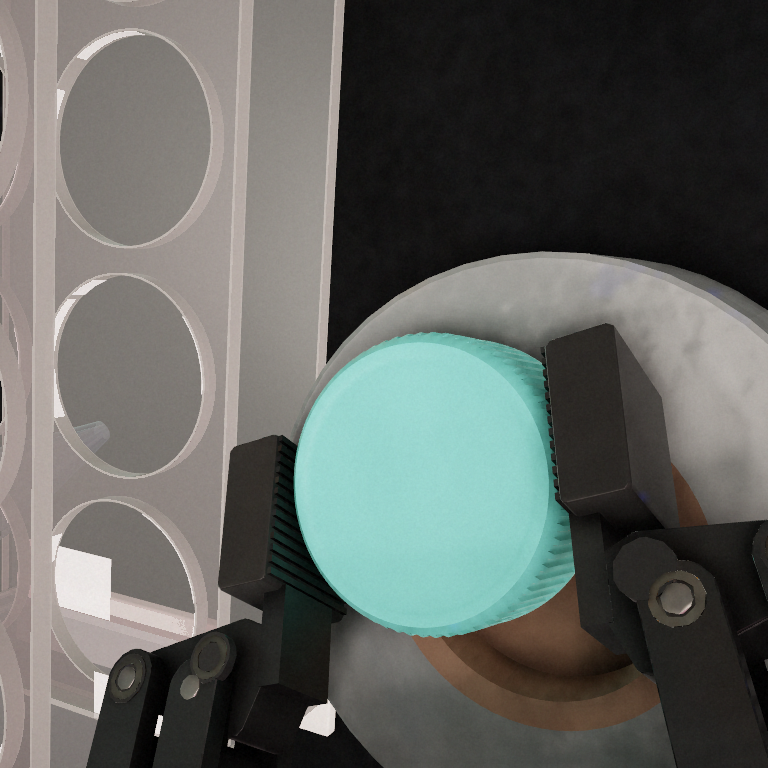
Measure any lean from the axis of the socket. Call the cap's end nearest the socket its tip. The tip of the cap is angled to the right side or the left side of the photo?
It is angled to the right side.

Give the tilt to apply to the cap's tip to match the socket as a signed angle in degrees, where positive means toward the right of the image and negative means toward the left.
-3.5°

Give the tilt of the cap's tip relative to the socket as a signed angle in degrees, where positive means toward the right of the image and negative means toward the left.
+3.5°

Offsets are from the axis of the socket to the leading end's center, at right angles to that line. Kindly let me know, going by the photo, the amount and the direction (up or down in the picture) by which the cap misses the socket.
Up, 11.2 mm

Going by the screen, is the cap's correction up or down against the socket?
The correction is down on the screen.

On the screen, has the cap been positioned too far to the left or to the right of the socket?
It has been positioned too far to the left.

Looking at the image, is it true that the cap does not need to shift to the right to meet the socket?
No

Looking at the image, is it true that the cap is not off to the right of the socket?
Yes

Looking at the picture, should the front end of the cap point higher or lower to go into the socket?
higher

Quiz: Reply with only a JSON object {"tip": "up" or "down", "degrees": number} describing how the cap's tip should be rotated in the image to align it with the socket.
{"tip": "up", "degrees": 9.7}
